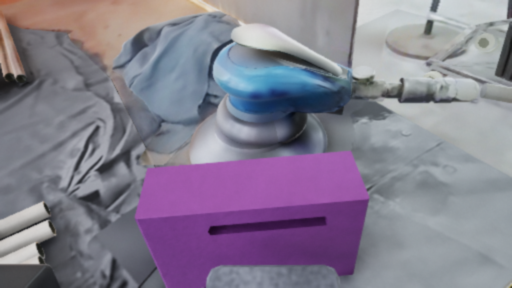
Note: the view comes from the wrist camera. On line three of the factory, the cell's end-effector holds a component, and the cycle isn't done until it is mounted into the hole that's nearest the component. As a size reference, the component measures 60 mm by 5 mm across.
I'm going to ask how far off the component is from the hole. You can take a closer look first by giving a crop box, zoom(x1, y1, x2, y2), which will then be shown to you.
zoom(120, 28, 380, 288)
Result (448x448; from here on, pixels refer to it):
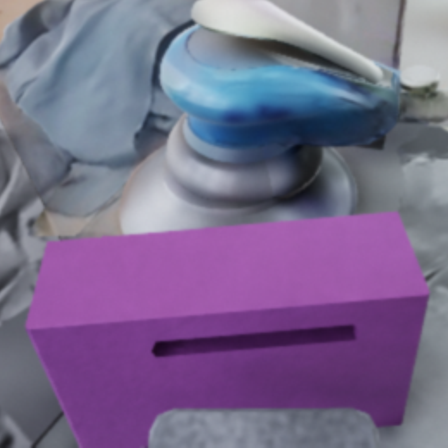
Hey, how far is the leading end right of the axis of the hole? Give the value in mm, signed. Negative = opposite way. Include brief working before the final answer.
Leading end at [262, 408], hole at [255, 340]
Gap along the axis ≈ 22.2 mm
Pushed straight in, it lands at [255, 340]
Its miss has a component of 0.1 px right
Scale that way ≈ 3.37 px/mm
Offset = 0.1 / 3.37 = 0.0 mm
Answer: 0.0
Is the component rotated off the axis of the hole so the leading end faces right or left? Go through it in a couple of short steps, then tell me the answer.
Leading end at [262, 408]
10 mm back along its center line: [263, 446]
If it were straight, that would be at [266, 443]
The difference has a component of 3.2 px left
At about 3.89 px/mm, that's 3.2 / 3.89 = 0.8 mm
Its rear end leans asin(0.8 / 10) = 5° that way, so its leading end points right
Answer: right
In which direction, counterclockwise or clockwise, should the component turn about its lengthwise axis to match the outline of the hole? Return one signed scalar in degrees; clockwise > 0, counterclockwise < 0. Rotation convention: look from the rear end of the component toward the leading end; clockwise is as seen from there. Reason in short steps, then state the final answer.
Across its leading end, its midline runs from [161, 408] to [365, 407]
Matched to the hole, that would run from [161, 409] to [365, 407]
So it's rolled about 1° clockwise
Answer: -1
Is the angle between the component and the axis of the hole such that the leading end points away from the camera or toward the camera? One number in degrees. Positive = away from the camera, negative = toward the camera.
-10
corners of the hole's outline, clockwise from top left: [148, 342], [360, 324], [358, 339], [152, 357]
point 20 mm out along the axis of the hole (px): [261, 401]
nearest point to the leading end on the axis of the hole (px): [262, 408]
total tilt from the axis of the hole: 11°
